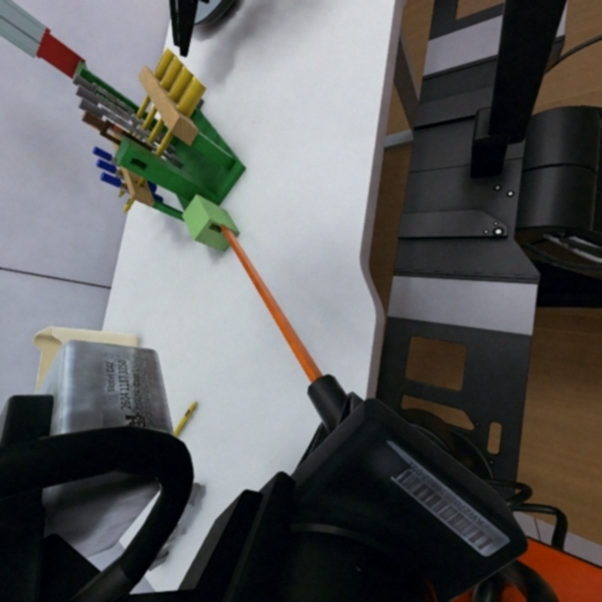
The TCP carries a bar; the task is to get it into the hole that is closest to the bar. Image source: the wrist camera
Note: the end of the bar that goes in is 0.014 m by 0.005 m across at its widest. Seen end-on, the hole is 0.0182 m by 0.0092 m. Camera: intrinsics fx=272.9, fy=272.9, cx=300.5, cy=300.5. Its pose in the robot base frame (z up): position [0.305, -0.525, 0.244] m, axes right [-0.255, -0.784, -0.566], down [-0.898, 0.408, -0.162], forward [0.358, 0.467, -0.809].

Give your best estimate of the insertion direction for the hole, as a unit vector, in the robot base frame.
[0.95, 0.30, 0.00]

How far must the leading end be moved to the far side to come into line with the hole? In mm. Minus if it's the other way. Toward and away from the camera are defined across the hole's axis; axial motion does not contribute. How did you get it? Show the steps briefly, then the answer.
Leading end at (223, 224), hole at (216, 228)
Gap along the axis ≈ 1.4 mm
Pushed straight in, it lands at (222, 224)
Its miss has a component of 0.4 px to the near side
Scale that way ≈ 0.63 px/mm
Offset = 0.4 / 0.63 = 0.6 mm
Answer: 0.6

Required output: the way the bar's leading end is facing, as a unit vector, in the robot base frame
[0.89, 0.41, -0.20]

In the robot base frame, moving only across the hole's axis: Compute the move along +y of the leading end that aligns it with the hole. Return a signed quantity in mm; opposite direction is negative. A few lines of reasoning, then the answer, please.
Move right ≈ -10.2 mm, along [0.26, -0.82, -0.51]
Move to the far side ≈ 0.7 mm, along [-0.16, 0.49, -0.86]
y: -10.2 × -0.82 + 0.7 × 0.49 = 8.7 mm
Answer: 8.7

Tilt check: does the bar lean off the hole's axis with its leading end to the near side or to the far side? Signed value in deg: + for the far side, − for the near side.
14
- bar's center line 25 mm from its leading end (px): (228, 233)
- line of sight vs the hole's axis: 40°
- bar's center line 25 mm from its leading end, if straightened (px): (230, 236)
